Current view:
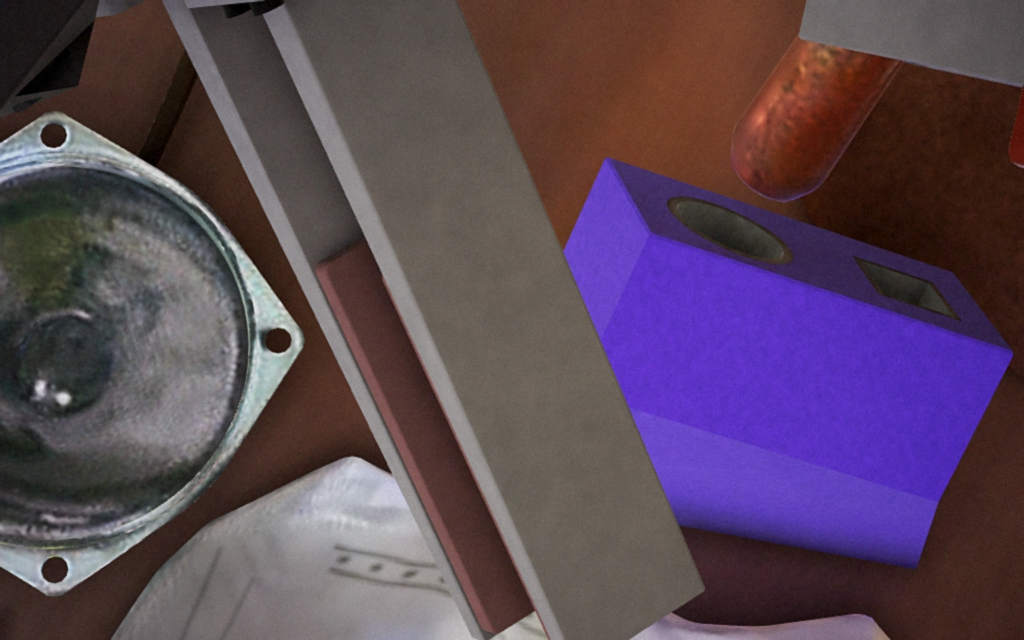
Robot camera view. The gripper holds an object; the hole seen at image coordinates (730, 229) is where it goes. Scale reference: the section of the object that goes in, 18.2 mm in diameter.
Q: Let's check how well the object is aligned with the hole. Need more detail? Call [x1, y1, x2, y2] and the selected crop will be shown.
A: [610, 0, 1020, 410]
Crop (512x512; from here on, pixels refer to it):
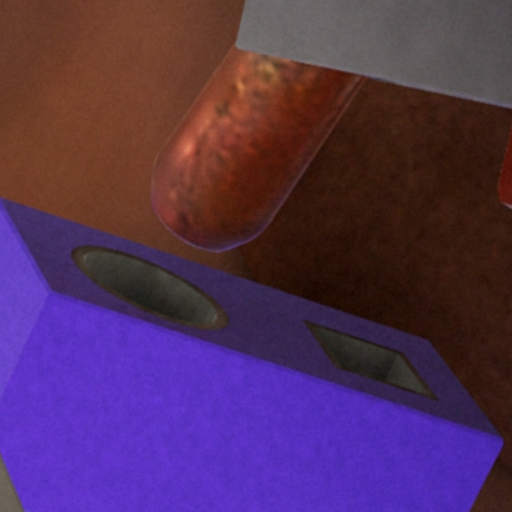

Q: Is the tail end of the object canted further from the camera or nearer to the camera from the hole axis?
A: nearer

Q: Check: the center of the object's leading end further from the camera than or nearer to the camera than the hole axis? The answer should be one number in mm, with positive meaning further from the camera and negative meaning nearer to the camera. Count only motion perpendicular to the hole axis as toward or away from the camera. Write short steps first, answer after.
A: Leading end at (187, 227), hole at (150, 287)
Gap along the axis ≈ 15.6 mm
Pushed straight in, it lands at (141, 324)
Its miss has a component of 37.0 px nearer to the camera
Scale that way ≈ 1.95 px/mm
Offset = 37.0 / 1.95 = 19.0 mm
=> -19.0

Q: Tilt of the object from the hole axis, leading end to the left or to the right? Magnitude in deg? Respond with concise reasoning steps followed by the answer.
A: Leading end at (187, 227)
20 mm back along its center line: (264, 116)
If it were straight, that would be at (246, 100)
The difference has a component of 22.4 px to the right
At about 7.26 px/mm, that's 22.4 / 7.26 = 3.1 mm
Its tail end leans asin(3.1 / 20) = 9° that way, so its leading end points to the left
=> 9° left
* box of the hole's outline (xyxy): [83, 251, 217, 323]
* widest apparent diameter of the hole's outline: 147 px
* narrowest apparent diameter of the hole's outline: 40 px
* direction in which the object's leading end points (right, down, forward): [-0.49, 0.74, 0.45]
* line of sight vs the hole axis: 74°
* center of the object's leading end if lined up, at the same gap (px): (194, 193)
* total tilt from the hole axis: 12°
